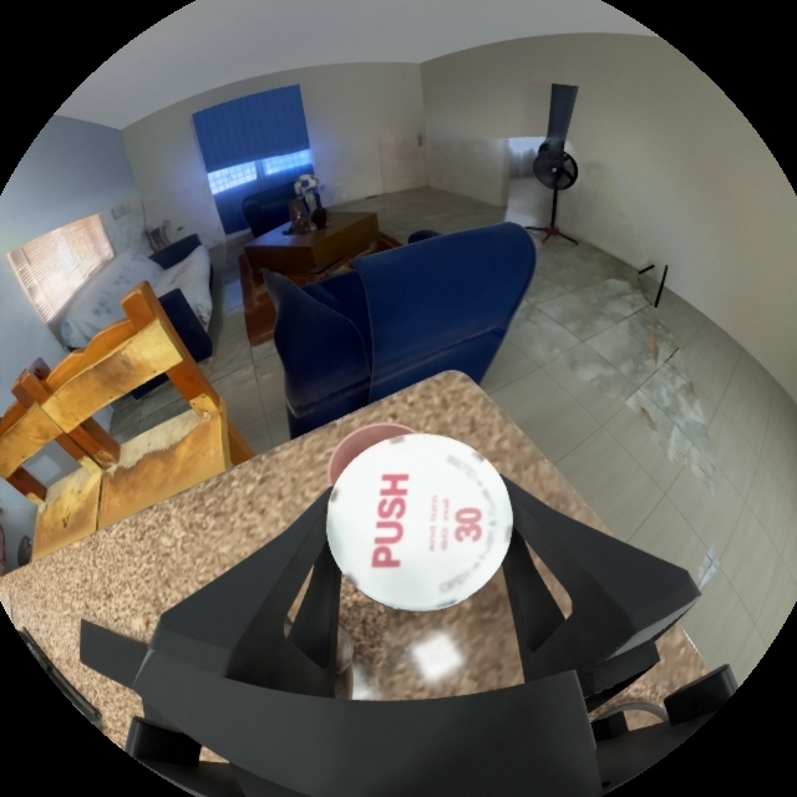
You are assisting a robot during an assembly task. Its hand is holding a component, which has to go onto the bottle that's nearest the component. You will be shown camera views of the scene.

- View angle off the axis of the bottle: 29.5°
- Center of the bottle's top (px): (381, 467)
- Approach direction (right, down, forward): [0.09, 0.66, 0.75]

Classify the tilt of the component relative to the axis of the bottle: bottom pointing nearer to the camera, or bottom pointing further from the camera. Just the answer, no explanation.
Further
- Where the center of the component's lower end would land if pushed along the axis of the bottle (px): (420, 539)

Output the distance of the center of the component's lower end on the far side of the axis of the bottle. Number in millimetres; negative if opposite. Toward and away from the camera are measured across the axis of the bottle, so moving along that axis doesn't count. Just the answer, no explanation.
-36.3

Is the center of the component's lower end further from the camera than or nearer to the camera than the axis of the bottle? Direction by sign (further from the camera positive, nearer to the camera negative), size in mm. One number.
-36.3
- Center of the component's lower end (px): (419, 525)
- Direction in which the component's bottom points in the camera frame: [0.07, 0.60, 0.80]
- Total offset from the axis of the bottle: 37.5 mm
